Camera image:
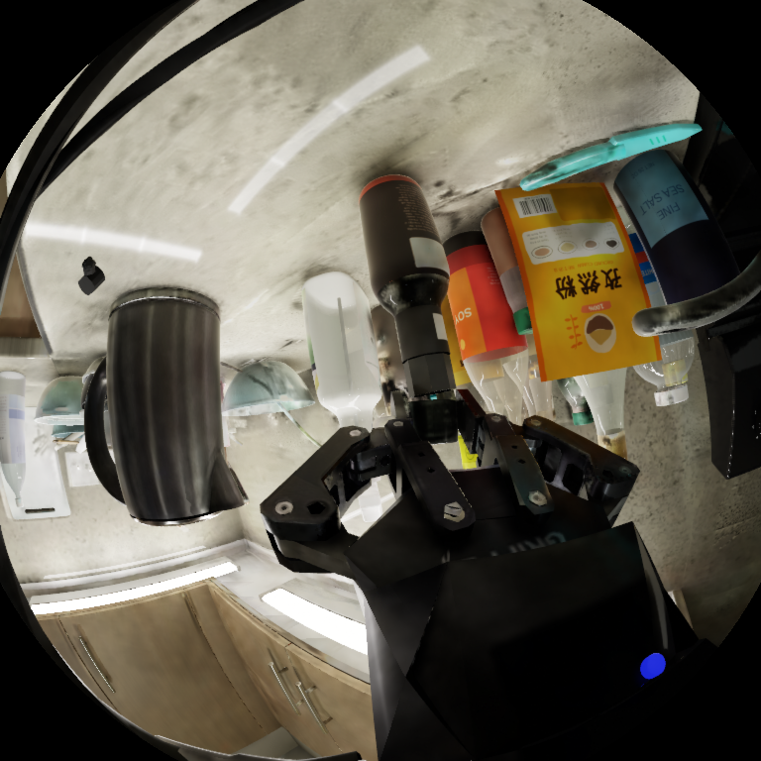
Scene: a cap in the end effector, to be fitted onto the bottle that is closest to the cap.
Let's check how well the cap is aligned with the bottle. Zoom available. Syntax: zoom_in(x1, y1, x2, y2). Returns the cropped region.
zoom_in(370, 360, 480, 470)
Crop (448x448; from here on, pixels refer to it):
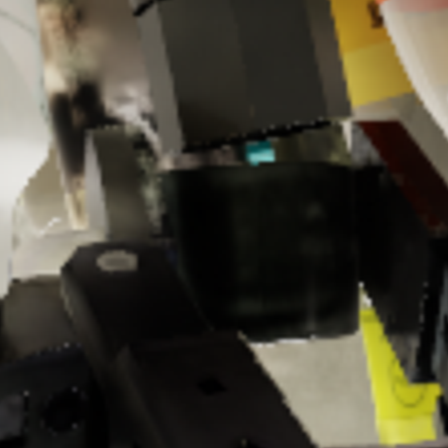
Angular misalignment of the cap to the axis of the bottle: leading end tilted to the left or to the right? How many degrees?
Right, 7°
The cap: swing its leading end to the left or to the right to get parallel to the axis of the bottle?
Left
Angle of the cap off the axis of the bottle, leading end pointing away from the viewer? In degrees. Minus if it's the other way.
4
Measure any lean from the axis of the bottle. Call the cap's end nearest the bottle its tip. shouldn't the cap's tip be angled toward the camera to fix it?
yes
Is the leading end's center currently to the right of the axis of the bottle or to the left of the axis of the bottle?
Left
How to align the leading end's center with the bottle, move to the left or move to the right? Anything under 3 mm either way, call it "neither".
Right
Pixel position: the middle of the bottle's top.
[257, 137]
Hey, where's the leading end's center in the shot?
[239, 174]
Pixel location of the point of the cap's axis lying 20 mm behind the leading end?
[247, 312]
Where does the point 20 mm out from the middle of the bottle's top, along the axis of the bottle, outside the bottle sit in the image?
[282, 272]
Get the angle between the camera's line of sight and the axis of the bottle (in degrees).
87°
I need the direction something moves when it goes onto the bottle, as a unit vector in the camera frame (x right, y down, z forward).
[-0.17, -0.98, 0.14]
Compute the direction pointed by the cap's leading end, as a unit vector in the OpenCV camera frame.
[-0.04, -0.98, 0.18]
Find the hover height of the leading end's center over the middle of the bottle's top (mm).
5 mm
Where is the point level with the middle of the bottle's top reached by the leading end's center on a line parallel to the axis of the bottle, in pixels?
[233, 141]
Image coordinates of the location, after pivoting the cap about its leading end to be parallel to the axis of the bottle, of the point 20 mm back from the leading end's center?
[263, 310]
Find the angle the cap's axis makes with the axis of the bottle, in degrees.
8°
